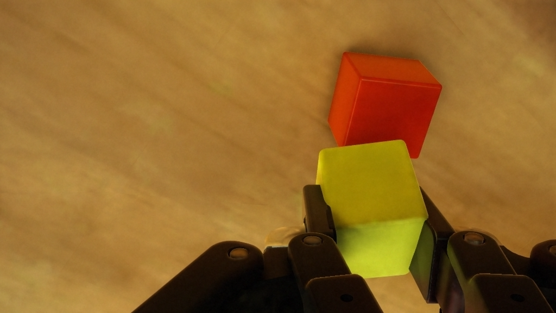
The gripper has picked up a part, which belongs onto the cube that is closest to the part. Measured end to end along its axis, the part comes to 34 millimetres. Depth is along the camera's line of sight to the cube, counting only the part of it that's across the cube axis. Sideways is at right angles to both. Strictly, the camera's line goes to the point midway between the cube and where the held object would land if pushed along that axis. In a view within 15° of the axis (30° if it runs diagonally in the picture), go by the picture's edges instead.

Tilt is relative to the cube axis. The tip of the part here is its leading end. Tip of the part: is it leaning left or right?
Right.

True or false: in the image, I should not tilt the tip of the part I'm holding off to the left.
False

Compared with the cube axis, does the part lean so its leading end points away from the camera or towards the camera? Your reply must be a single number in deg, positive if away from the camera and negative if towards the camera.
-8

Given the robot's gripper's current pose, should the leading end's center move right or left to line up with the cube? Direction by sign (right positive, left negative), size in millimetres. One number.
+19.9

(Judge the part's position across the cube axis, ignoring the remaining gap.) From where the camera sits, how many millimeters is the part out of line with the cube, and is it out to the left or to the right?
19.9 mm, to the left

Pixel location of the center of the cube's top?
[391, 121]

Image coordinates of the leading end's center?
[356, 172]

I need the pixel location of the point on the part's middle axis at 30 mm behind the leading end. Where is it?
[369, 242]

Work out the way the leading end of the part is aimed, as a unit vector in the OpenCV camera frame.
[-0.02, -0.69, 0.73]

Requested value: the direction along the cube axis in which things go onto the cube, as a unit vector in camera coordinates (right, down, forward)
[-0.11, -0.51, 0.85]

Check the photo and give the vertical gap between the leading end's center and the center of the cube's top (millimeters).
20.7 mm

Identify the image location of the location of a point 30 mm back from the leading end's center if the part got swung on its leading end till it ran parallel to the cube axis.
[381, 226]

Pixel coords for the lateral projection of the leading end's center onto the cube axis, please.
[409, 148]

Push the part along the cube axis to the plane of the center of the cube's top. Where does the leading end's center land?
[343, 143]
